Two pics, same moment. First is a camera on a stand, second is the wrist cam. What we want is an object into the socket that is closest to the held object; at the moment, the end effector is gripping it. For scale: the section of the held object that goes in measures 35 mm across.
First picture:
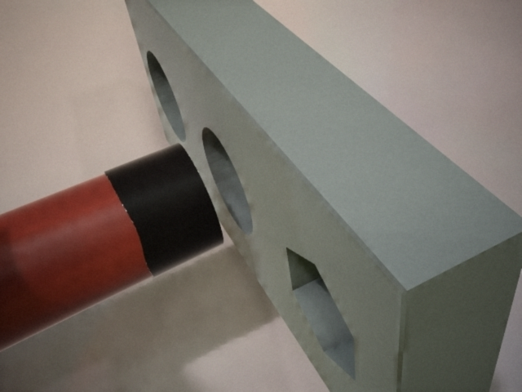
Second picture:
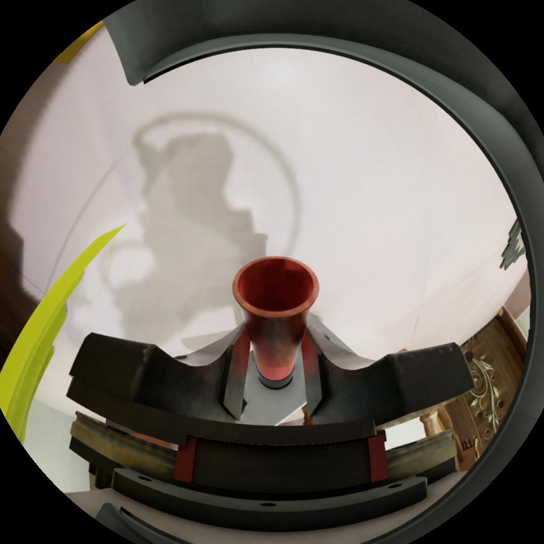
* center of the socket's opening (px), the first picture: (226, 181)
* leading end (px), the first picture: (200, 193)
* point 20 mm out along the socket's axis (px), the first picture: (168, 206)
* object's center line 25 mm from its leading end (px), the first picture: (125, 226)
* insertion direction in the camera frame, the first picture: [0.89, -0.39, 0.24]
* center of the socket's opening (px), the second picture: (275, 373)
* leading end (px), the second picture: (275, 371)
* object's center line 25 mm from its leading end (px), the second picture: (275, 362)
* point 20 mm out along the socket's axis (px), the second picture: (276, 366)
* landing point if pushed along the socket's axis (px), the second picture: (275, 375)
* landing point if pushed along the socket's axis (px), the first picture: (227, 182)

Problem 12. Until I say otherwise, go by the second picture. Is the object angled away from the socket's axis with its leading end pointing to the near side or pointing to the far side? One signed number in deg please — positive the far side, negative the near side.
-1

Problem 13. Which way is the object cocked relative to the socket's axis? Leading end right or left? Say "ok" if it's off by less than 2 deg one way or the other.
ok

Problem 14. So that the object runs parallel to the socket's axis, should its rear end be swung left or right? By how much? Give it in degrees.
1 deg right

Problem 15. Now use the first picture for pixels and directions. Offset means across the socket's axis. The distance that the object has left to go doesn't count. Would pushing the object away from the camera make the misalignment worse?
No

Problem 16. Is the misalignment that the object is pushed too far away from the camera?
No
